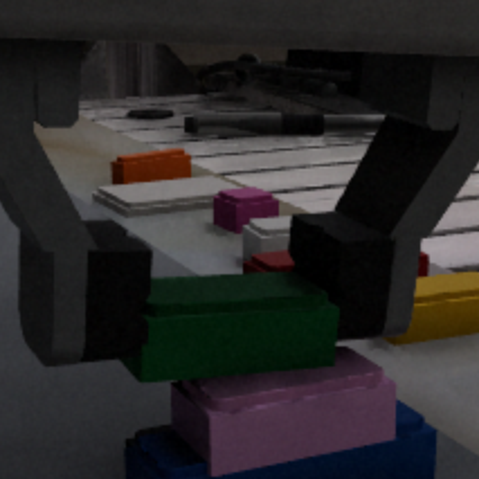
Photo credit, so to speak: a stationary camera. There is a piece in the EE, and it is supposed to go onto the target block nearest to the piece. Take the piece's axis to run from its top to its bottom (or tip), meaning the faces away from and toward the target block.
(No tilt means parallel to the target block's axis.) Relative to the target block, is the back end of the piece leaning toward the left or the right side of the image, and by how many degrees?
Toward the right side, 3.8 degrees
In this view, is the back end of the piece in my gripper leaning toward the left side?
No
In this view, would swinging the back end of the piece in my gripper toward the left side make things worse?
No
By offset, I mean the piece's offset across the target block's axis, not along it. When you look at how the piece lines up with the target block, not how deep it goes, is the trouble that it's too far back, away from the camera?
Yes
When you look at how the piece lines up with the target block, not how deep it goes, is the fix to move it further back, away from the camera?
No
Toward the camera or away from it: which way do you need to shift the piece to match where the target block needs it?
Toward
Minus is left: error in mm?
-9.7 mm
